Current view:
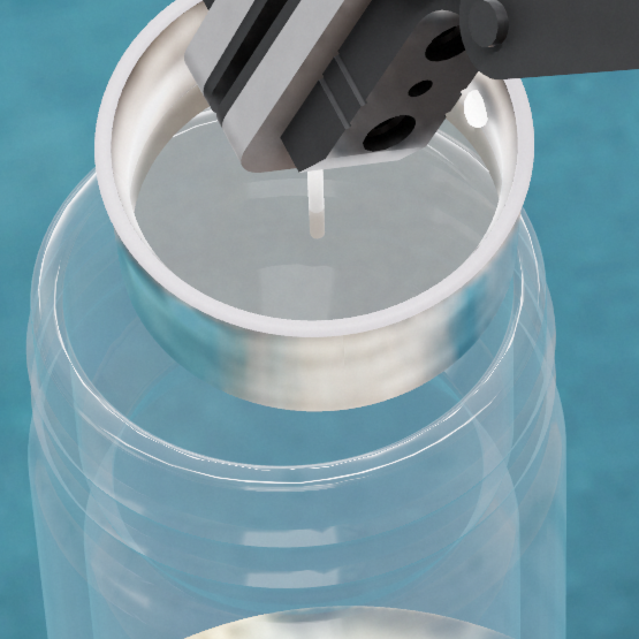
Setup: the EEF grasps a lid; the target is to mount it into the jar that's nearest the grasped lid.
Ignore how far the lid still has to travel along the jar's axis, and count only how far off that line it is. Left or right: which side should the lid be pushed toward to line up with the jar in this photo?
left

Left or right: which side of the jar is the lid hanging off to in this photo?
right

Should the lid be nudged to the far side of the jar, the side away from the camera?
No

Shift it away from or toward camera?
Toward

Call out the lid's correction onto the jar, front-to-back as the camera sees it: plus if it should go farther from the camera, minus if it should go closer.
-2 mm

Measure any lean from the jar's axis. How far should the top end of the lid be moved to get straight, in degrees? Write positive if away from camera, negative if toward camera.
+11°

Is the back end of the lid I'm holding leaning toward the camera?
Yes.

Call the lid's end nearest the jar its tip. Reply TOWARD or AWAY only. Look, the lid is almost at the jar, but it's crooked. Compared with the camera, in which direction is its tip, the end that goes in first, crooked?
AWAY
